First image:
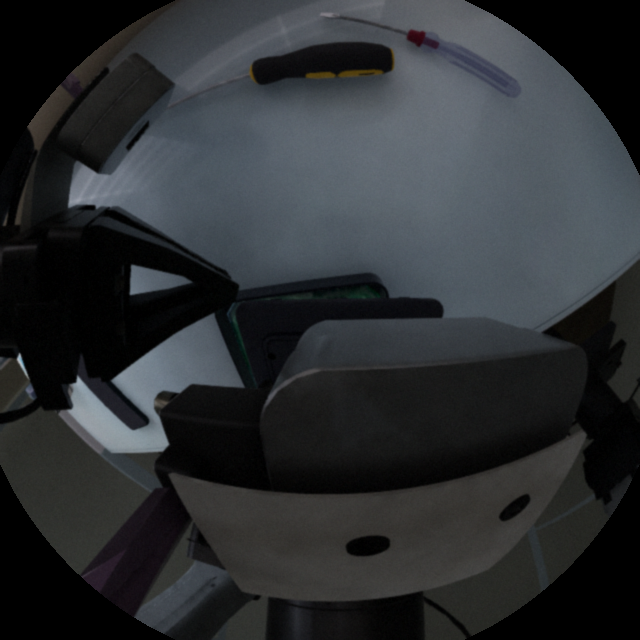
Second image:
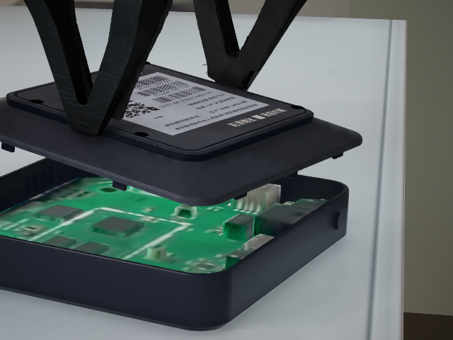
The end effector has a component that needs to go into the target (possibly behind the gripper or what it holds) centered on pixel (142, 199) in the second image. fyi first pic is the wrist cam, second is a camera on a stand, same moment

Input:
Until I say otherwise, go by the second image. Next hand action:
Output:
Tilt the component's rear end 5° to the left and 3° away from the viewer, pivoting on its leading end. Turn it 7° anticlockwise, as seen from its rear end. Shift the component 5.8 mm to the left and 21.2 mm toward the viewer. Then push it straight in.
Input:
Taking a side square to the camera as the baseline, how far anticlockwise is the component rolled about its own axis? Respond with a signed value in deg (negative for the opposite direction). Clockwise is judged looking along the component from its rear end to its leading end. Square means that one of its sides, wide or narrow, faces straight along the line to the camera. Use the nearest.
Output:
-34
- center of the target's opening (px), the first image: (309,365)
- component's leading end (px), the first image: (339,372)
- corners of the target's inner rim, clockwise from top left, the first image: (212,305), (386,282), (385,407), (260,415)
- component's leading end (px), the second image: (160,137)
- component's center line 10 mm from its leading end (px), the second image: (163,109)
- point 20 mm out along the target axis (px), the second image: (142,141)
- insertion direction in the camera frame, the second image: [-0.03, 0.96, 0.28]
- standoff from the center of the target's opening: 15.7 mm
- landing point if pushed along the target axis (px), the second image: (159,181)
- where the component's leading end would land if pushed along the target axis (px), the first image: (339,356)
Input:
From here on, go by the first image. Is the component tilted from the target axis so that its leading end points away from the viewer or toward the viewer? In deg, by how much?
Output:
6° toward
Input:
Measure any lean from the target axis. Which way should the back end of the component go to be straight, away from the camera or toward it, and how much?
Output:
Toward the camera, 6 degrees.
